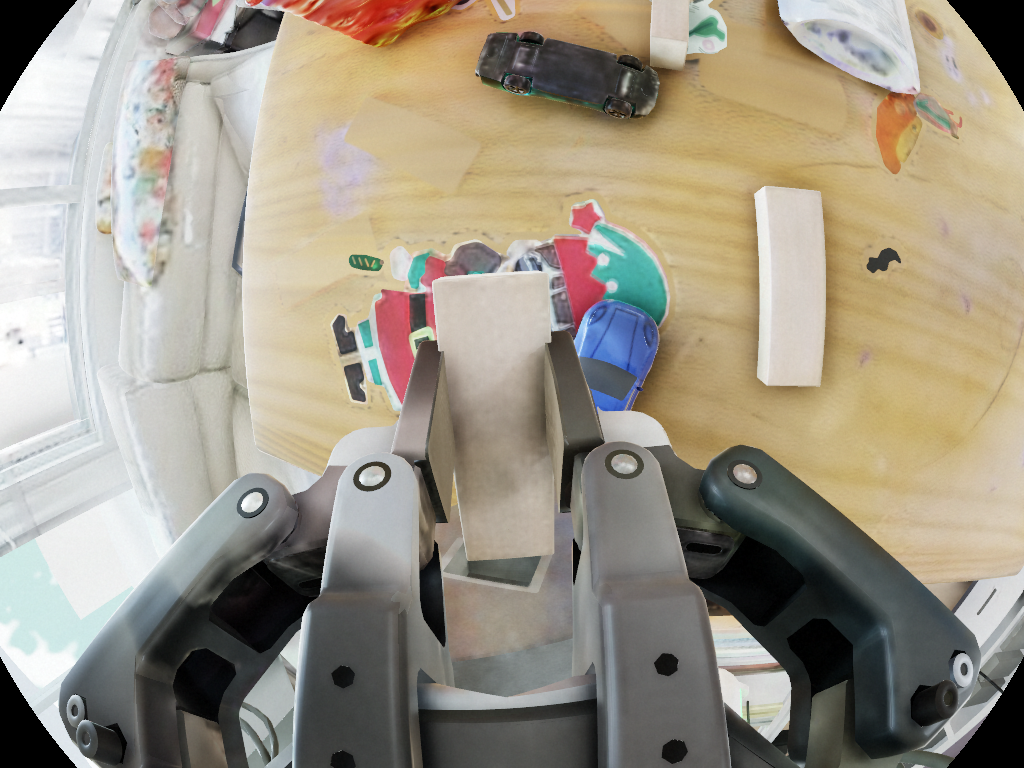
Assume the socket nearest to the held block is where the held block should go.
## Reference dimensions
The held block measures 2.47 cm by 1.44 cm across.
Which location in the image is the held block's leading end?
(509, 542)
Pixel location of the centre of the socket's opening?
(493, 563)
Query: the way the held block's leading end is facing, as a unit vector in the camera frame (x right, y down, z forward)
[0.05, 0.95, 0.32]
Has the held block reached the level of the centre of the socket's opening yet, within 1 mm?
no
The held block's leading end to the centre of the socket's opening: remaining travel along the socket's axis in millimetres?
8.6 mm
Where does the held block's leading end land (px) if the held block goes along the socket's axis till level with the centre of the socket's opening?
(511, 564)
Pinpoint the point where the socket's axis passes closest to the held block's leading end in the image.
(491, 541)
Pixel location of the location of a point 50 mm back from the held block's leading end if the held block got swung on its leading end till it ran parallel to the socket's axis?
(496, 377)
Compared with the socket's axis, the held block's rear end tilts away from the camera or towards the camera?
towards
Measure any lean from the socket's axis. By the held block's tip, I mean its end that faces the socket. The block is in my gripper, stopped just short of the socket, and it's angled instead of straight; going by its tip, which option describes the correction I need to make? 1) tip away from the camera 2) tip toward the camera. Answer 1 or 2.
2
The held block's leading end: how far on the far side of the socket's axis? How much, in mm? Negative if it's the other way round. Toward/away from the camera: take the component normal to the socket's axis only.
-1.8
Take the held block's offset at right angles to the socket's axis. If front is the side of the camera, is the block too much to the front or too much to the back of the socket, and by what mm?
Too much to the front, 1.8 mm.
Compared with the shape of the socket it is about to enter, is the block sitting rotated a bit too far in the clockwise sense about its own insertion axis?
No
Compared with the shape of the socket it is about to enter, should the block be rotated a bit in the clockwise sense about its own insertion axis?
Yes
